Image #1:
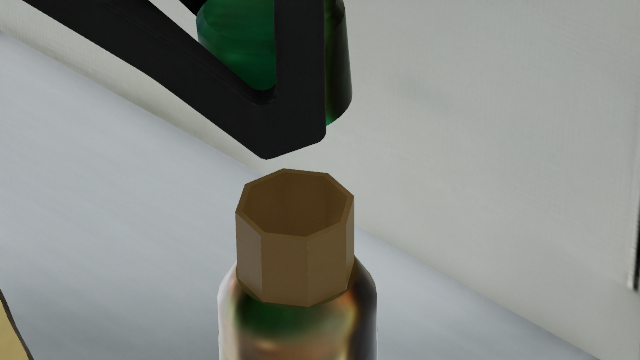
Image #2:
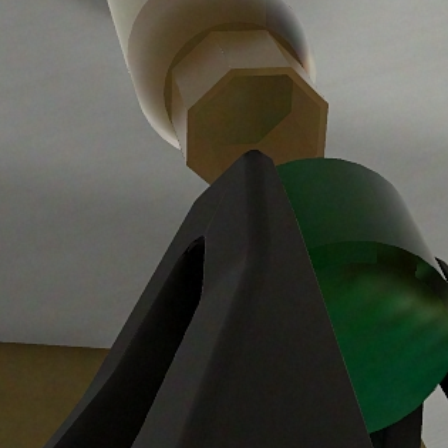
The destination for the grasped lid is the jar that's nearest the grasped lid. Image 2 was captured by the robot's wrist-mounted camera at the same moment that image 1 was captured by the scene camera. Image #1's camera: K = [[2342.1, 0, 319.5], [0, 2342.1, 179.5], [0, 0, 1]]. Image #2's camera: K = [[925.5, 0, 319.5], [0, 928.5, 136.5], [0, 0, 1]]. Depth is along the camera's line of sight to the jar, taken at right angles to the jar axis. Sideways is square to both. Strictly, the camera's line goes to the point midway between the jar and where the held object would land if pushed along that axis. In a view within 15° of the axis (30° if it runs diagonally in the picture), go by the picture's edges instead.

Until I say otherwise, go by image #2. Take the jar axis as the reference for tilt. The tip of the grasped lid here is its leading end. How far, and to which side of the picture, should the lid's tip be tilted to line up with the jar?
4.7° to the left

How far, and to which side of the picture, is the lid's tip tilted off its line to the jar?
4.7° to the right

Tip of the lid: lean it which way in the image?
Left

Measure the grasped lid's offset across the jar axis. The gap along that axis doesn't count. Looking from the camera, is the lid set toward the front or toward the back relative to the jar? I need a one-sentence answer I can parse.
It is set toward the back.

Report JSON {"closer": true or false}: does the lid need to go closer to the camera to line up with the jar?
{"closer": true}
